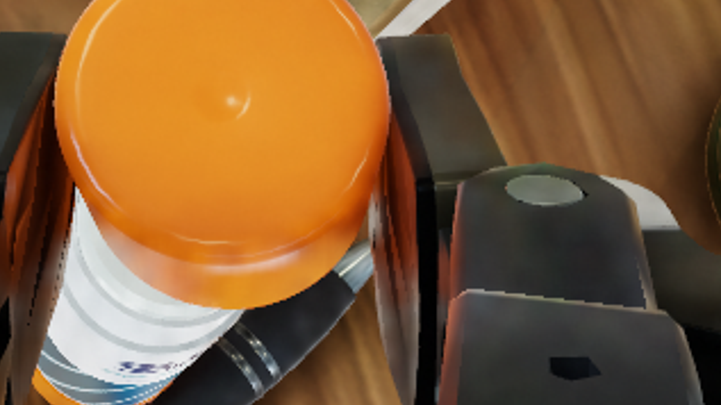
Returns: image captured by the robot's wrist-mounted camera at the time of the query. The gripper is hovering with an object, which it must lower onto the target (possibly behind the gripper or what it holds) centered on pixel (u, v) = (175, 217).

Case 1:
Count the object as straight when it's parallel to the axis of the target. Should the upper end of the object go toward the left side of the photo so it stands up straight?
No

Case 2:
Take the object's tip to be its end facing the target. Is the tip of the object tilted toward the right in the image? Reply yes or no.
yes

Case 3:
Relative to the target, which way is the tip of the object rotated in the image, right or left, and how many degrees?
Right, 10 degrees

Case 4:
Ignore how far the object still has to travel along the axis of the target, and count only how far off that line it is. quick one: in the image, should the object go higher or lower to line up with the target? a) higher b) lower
a

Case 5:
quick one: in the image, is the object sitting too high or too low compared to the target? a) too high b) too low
b

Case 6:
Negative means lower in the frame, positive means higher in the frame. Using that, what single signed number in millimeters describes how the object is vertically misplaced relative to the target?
-2.3 mm
